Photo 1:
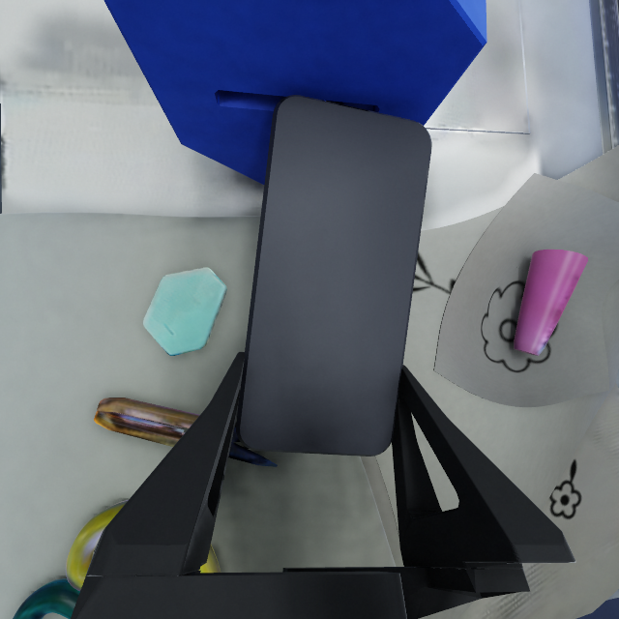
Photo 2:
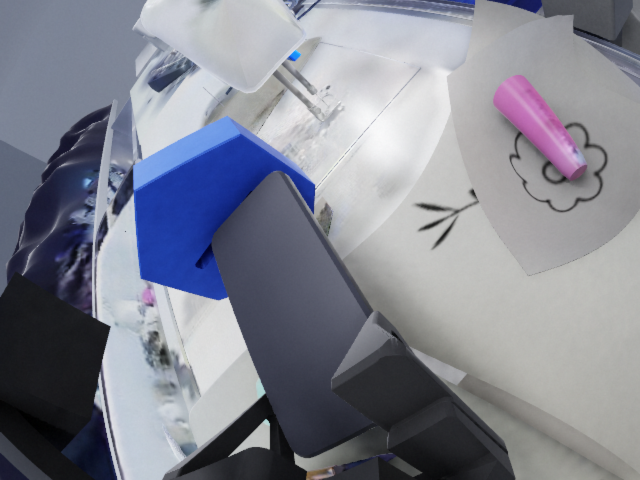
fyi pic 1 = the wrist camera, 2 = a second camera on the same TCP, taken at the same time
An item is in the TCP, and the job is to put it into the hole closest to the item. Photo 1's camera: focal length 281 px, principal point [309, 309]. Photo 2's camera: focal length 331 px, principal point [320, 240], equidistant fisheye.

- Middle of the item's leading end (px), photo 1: [356, 111]
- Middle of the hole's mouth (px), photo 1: [299, 105]
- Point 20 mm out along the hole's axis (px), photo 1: [299, 147]
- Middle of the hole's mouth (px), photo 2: [225, 231]
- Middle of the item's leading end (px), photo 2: [243, 204]
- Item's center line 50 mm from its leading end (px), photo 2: [268, 259]
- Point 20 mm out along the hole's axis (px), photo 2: [233, 249]
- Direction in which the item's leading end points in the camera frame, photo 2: [-0.43, -0.71, 0.55]
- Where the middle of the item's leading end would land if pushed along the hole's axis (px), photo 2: [242, 202]
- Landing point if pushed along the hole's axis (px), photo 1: [356, 103]
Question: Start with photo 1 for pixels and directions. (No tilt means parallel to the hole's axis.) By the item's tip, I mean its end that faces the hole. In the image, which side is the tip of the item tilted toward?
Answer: Right
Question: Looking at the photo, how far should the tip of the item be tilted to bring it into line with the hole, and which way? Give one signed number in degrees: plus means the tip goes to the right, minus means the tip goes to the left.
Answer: -7°
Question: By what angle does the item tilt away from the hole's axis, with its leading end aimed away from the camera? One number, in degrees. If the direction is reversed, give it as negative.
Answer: -4
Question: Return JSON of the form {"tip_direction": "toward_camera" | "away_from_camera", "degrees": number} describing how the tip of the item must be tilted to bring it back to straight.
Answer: {"tip_direction": "away_from_camera", "degrees": 4}
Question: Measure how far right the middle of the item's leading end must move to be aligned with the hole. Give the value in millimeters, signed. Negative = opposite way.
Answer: -27
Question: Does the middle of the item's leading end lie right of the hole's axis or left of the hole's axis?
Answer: Right
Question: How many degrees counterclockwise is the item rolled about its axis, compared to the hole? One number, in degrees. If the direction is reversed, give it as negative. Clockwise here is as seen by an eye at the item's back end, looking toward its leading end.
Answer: -1
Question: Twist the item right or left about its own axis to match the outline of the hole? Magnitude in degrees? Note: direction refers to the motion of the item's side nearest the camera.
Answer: Left, 1°
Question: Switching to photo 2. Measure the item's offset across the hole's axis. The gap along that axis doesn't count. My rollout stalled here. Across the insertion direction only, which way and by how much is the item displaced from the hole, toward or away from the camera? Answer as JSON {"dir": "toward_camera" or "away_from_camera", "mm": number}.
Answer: {"dir": "toward_camera", "mm": 18}
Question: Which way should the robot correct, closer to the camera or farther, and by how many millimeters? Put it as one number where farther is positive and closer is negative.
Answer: +18 mm
